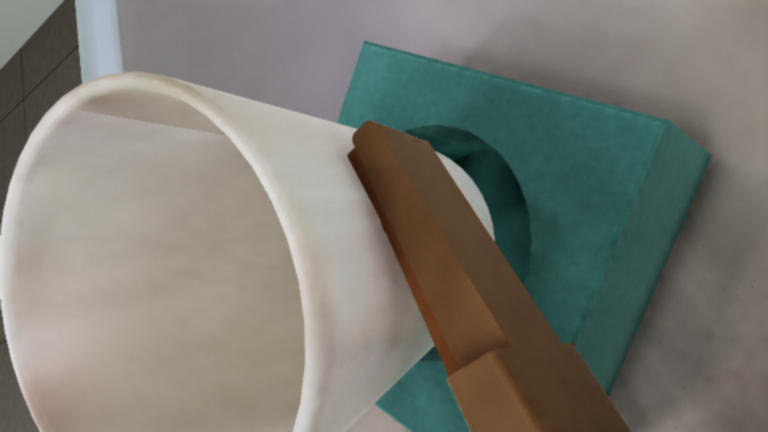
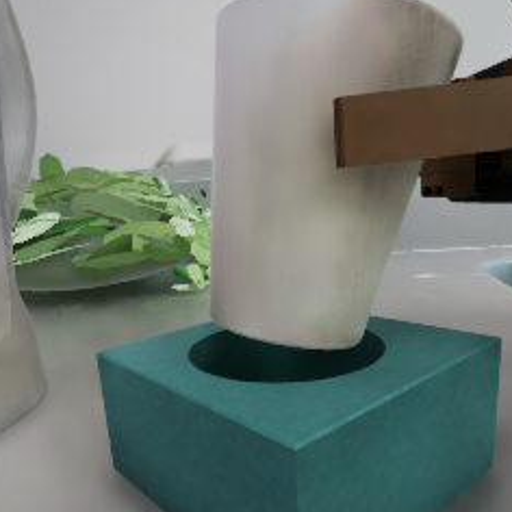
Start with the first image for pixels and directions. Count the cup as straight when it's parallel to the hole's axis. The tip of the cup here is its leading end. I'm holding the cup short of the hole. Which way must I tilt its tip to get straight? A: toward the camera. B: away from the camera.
A

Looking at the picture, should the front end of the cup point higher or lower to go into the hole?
lower
